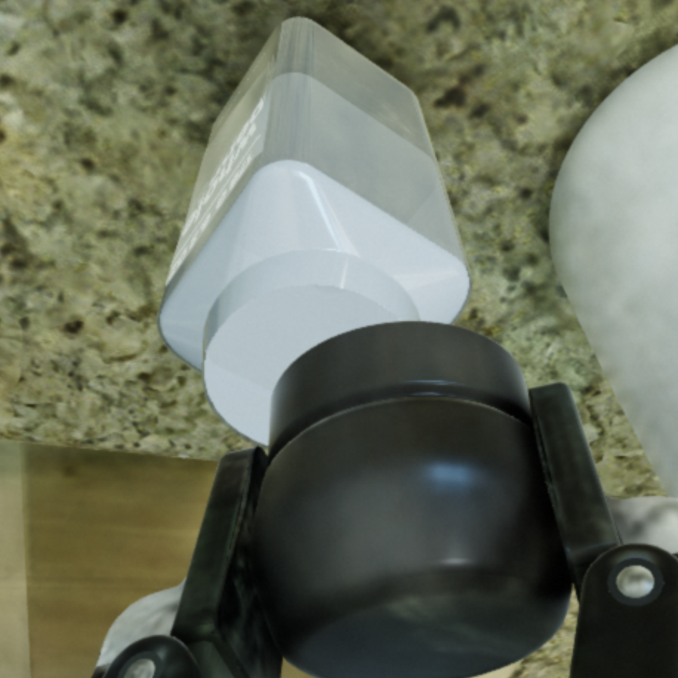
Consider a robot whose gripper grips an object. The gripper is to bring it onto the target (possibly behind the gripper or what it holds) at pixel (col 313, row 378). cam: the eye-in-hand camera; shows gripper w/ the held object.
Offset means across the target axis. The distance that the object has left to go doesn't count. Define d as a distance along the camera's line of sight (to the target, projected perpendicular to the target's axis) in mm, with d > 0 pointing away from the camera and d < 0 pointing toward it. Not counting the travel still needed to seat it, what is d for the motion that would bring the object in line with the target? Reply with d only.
-2
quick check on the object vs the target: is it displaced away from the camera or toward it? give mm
away from the camera, 2 mm
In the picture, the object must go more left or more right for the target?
More left
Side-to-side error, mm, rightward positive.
16 mm
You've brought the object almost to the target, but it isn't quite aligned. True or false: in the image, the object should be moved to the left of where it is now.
True
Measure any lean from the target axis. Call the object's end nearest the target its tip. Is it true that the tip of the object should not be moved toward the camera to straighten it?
Yes
